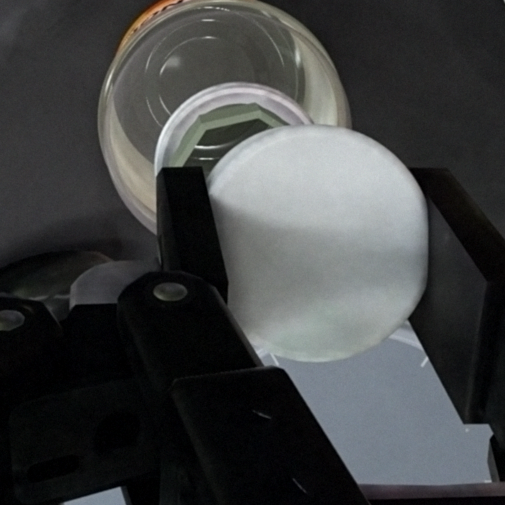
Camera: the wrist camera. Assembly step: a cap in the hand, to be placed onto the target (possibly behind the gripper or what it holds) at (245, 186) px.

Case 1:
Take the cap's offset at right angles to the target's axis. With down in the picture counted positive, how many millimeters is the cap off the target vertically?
-1 mm

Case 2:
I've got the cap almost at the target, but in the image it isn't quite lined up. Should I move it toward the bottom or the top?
bottom

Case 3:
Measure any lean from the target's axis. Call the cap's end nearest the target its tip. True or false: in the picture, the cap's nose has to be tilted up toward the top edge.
True

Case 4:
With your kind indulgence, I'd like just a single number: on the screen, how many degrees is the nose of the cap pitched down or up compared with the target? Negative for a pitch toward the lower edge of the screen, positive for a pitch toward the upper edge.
-12°

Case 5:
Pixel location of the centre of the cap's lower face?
x=301, y=235

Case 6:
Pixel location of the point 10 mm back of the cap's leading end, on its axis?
x=312, y=240

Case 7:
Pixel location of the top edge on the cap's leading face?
x=300, y=124

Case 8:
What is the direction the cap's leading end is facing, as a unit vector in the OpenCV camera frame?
[-0.01, 0.02, 1.00]

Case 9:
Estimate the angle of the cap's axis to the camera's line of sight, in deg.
10°

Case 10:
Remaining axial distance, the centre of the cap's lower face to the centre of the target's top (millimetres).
Can't tell exactly from nearly end-on: about 26 to 48 mm. A side view would settle it.
